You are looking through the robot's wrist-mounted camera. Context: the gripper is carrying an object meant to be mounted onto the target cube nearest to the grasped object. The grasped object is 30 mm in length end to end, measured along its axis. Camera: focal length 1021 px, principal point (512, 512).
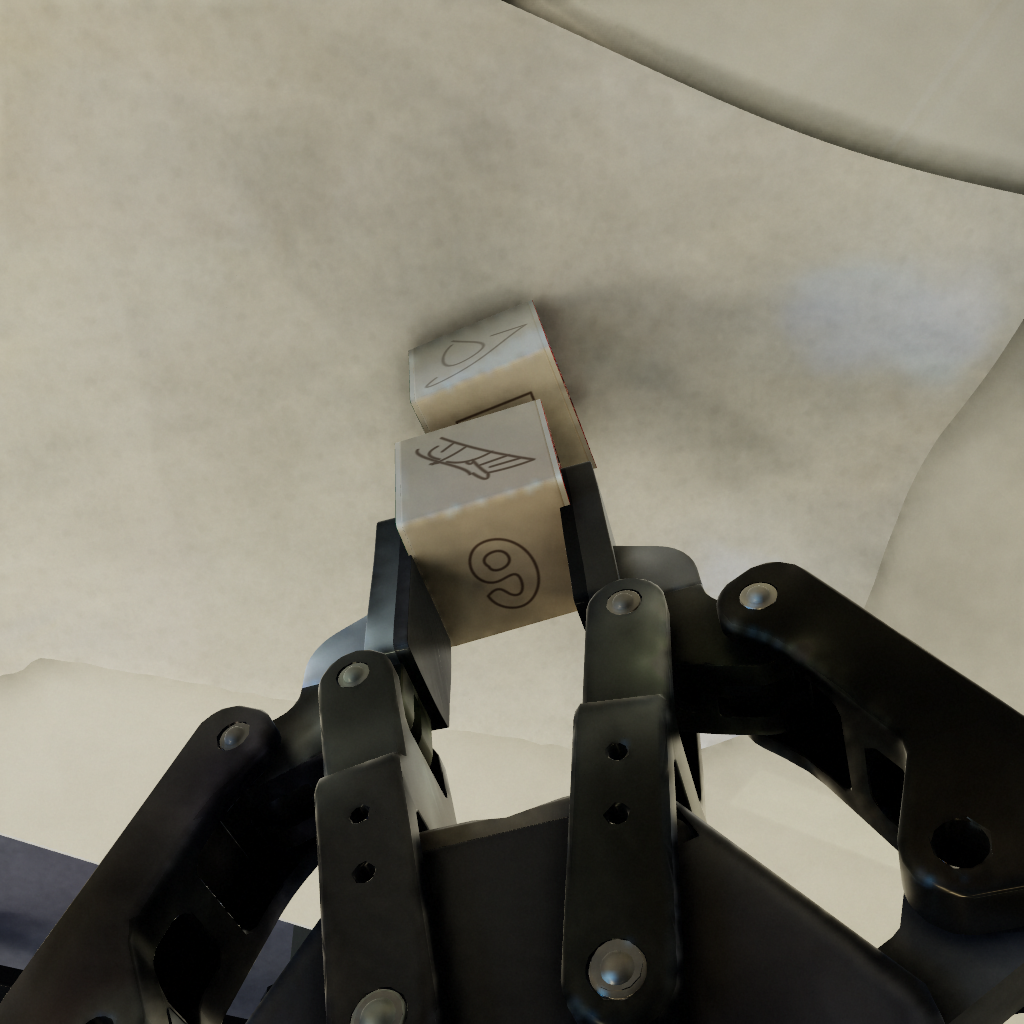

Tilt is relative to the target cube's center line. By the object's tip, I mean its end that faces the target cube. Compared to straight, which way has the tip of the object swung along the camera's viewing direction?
Toward the camera
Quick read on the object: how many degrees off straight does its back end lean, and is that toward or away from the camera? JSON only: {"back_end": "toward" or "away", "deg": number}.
{"back_end": "away", "deg": 4}
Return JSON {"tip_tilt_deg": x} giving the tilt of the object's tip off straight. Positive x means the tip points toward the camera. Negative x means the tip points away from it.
{"tip_tilt_deg": 4}
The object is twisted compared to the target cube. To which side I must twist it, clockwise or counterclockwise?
Counterclockwise
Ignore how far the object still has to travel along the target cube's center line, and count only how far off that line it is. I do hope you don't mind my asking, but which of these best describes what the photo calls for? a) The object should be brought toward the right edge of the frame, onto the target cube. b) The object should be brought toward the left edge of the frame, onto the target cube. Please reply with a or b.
a
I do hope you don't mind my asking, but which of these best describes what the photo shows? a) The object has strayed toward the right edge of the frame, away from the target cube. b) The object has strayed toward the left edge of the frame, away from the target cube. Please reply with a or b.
b
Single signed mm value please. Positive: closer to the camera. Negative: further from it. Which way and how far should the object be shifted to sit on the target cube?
6.3
